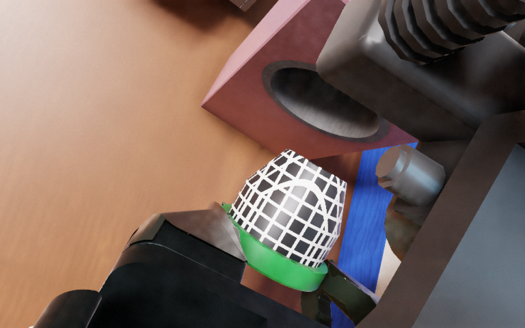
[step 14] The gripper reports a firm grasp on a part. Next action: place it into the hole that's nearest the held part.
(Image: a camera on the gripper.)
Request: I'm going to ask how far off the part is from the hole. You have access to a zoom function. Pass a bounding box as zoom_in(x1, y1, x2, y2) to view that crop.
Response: zoom_in(190, 40, 470, 320)
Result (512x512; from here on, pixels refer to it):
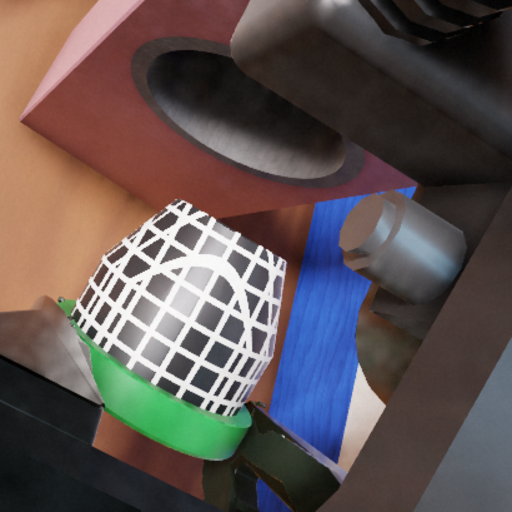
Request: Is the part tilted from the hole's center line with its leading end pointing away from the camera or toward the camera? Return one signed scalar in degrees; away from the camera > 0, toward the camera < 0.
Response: -17
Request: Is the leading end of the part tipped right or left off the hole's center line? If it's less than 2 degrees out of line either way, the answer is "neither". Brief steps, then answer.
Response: Leading end at (232, 229)
30 mm back along its center line: (154, 358)
If it were straight, that would be at (163, 366)
The difference has a component of 10.2 px left
At about 5.19 px/mm, that's 10.2 / 5.19 = 2.0 mm
Its rear end leans asin(2.0 / 30) = 4° that way, so its leading end points right
=> right
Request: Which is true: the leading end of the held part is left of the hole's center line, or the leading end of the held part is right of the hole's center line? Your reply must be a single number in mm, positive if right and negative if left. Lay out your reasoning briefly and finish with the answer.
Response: Leading end at (232, 229), hole at (242, 119)
Gap along the axis ≈ 22.1 mm
Pushed straight in, it lands at (278, 136)
Its miss has a component of 40.4 px right
Scale that way ≈ 4.89 px/mm
Offset = 40.4 / 4.89 = 8.3 mm
=> 8.3
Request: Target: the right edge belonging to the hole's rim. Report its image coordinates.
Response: (340, 167)
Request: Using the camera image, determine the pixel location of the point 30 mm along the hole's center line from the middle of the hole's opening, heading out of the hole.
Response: (176, 245)
